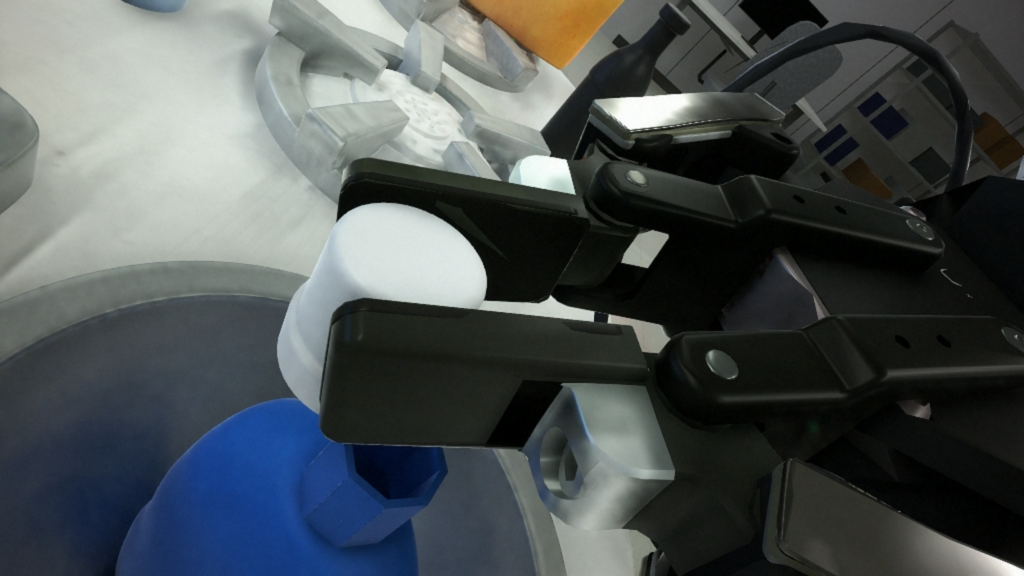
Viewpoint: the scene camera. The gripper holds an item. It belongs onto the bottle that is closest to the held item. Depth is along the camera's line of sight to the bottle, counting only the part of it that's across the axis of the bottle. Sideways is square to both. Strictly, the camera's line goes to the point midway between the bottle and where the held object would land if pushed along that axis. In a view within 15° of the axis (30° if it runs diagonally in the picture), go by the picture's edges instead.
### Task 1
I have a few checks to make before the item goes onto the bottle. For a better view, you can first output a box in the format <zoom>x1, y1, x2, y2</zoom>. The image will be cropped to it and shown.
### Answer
<zoom>80, 136, 520, 576</zoom>
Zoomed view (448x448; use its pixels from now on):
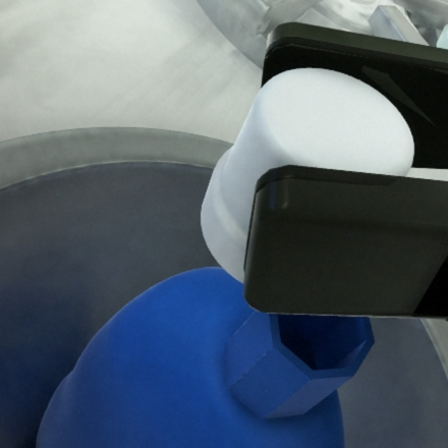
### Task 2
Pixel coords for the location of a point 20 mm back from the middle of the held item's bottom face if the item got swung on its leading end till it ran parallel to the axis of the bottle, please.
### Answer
(356, 147)
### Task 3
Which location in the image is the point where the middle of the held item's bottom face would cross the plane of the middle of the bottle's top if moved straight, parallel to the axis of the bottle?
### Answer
(252, 266)
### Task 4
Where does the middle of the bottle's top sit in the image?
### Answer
(323, 321)
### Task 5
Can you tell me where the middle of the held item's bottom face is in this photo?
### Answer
(288, 225)
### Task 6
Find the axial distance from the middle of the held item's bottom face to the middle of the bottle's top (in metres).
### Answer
0.0131 m
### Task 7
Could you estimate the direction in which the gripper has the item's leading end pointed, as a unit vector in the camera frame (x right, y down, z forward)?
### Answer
[-0.45, 0.66, 0.60]
